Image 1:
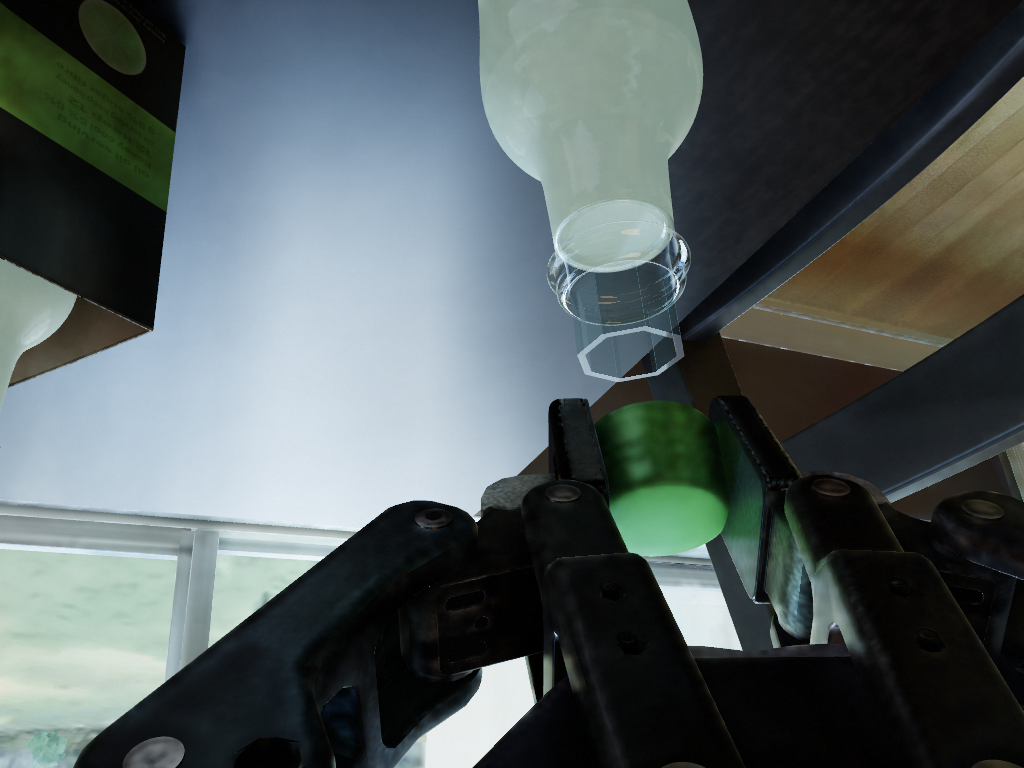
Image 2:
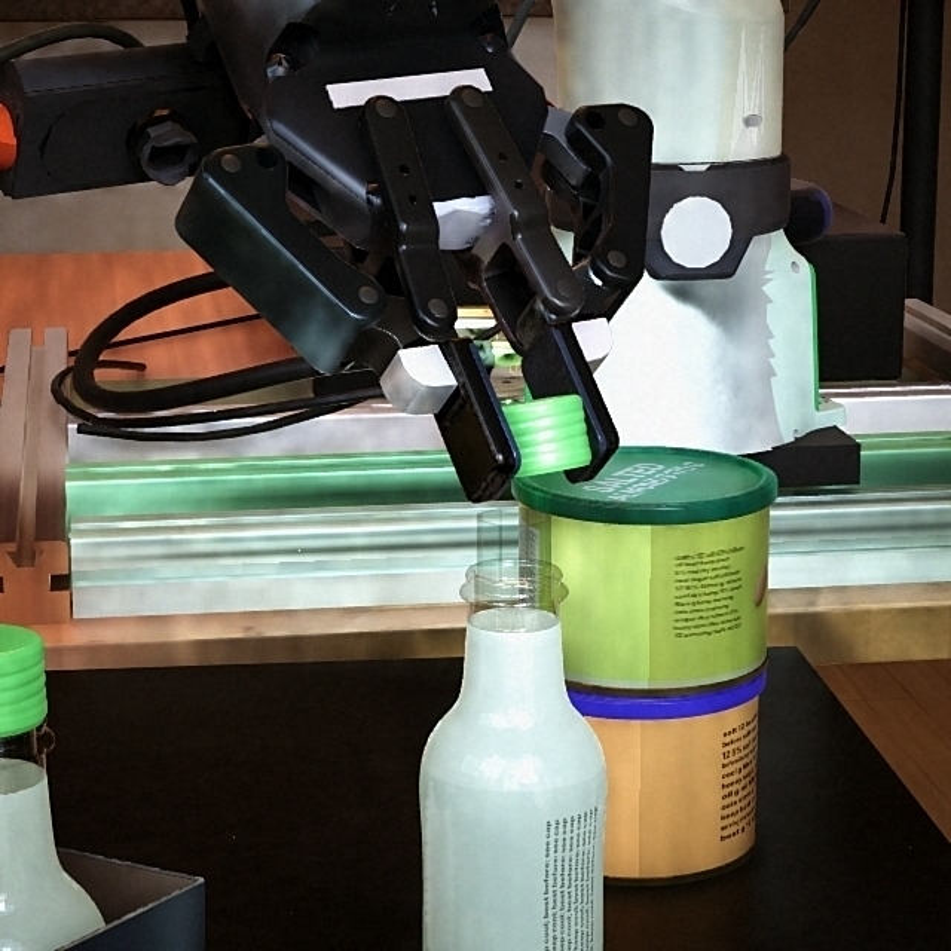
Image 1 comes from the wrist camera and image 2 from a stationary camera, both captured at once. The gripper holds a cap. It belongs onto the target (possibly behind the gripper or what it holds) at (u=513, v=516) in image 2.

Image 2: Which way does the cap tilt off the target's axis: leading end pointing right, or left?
Right
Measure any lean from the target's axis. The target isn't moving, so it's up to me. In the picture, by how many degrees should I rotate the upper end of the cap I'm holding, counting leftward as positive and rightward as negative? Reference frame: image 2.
-9°
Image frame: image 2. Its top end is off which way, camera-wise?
Away from the camera.
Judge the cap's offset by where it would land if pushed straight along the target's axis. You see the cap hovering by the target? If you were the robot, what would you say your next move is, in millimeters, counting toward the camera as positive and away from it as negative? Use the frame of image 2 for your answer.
-6.7 mm
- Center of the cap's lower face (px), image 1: (649, 442)
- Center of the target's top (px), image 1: (631, 355)
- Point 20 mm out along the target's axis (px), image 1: (646, 453)
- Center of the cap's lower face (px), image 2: (542, 471)
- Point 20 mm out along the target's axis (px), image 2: (514, 440)
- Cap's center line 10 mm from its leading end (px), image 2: (536, 431)
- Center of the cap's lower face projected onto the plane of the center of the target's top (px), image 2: (542, 523)
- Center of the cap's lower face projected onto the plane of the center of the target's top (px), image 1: (639, 379)
